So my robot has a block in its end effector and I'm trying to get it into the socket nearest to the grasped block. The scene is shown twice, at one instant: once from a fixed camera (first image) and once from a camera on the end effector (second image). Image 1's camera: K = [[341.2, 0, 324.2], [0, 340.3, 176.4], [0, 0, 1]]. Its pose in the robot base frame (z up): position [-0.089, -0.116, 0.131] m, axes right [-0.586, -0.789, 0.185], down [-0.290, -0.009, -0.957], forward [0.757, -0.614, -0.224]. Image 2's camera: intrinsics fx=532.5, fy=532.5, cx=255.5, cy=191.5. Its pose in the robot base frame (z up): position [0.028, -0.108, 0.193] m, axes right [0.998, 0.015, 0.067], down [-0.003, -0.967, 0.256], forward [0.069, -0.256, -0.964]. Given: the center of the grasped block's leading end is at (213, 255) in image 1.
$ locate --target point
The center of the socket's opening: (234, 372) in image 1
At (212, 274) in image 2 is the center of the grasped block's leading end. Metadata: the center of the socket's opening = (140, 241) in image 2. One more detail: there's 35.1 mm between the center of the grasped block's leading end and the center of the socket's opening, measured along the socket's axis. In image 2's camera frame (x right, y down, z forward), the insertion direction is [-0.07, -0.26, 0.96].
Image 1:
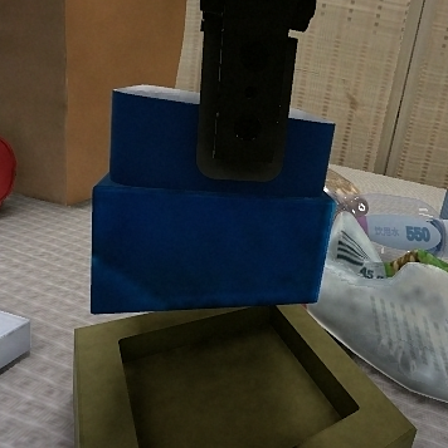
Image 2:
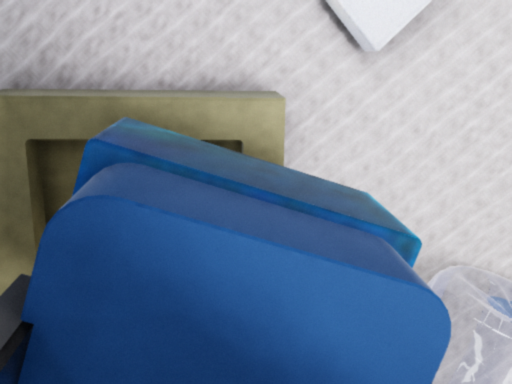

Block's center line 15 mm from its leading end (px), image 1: (217, 219)
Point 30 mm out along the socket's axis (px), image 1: (245, 299)
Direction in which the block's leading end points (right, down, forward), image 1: [-0.17, 0.96, 0.23]
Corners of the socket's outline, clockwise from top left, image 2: (24, 139), (243, 139), (241, 331), (43, 335)
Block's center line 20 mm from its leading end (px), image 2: (211, 310)
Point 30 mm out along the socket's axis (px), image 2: (123, 280)
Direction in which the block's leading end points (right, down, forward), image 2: [-0.07, -0.24, 0.97]
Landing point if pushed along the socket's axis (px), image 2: (213, 230)
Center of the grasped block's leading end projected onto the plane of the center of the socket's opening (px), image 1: (204, 334)
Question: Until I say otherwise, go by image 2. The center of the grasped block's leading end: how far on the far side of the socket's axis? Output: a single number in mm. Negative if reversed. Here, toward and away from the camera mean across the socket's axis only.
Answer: -8.9
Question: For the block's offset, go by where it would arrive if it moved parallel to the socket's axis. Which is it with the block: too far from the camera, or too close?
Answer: Too close to the camera, 8.9 mm.
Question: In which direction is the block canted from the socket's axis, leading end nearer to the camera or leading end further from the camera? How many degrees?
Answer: 1° further
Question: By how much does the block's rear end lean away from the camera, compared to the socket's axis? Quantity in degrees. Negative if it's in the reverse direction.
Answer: -1
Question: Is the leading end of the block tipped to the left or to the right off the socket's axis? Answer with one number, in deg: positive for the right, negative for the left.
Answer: 0
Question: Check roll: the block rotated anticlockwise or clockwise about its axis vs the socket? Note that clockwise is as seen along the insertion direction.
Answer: Clockwise
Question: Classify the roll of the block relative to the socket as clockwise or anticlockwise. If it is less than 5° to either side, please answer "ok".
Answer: Clockwise
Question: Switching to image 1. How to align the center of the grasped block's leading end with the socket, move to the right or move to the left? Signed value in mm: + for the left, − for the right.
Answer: -13.2
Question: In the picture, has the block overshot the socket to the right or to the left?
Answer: It has overshot to the left.
